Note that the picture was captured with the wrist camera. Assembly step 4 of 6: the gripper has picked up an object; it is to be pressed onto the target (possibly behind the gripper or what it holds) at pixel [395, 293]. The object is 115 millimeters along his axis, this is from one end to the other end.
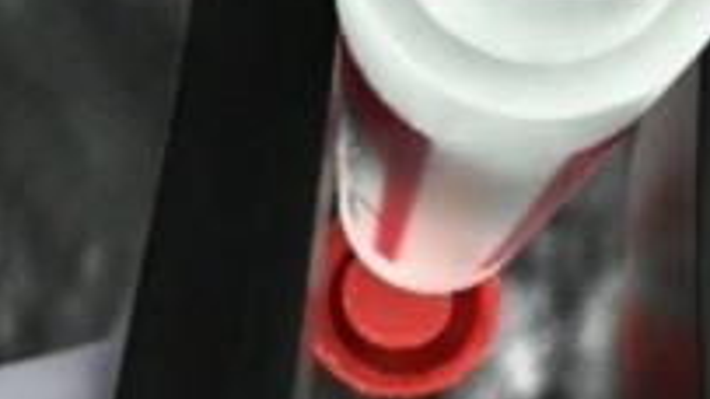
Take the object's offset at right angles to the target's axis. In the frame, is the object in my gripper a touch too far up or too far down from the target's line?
up

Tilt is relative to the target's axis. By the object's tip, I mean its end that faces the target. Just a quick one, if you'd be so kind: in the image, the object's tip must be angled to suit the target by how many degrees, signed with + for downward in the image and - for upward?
-2°

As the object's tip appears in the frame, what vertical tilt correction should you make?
Tip tilted up

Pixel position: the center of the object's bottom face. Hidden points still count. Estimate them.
(433, 199)

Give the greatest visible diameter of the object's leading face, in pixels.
189 px

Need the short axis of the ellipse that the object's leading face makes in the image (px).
186 px

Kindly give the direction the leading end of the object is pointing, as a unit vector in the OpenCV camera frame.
[-0.02, 0.15, 0.99]

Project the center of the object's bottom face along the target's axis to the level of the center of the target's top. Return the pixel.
(434, 200)

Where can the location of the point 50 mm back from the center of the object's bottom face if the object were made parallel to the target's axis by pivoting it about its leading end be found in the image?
(401, 122)
